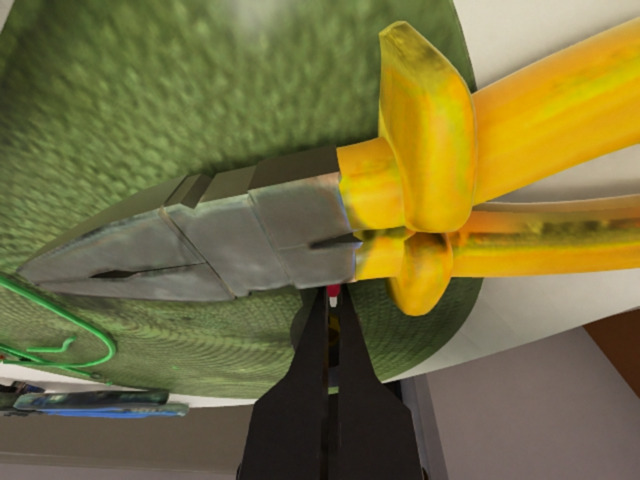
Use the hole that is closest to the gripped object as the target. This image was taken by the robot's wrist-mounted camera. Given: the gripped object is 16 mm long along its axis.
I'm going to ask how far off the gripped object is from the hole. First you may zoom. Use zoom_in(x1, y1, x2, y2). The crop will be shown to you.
zoom_in(280, 260, 380, 360)
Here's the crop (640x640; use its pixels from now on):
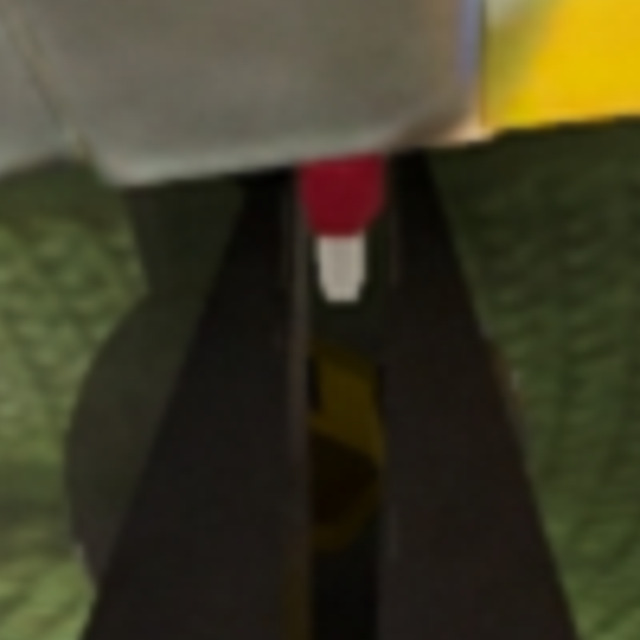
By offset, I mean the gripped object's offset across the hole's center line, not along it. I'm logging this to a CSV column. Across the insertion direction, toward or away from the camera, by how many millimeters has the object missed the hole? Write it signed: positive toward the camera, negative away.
-7
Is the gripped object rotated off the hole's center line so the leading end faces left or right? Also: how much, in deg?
left, 1°
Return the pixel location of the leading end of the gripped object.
(340,287)
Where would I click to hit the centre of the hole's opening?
(293,437)
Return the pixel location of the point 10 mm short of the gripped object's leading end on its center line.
(336,195)
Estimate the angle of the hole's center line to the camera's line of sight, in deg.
25°
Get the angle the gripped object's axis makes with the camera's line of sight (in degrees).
26°
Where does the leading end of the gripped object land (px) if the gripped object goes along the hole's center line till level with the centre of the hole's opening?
(342,309)
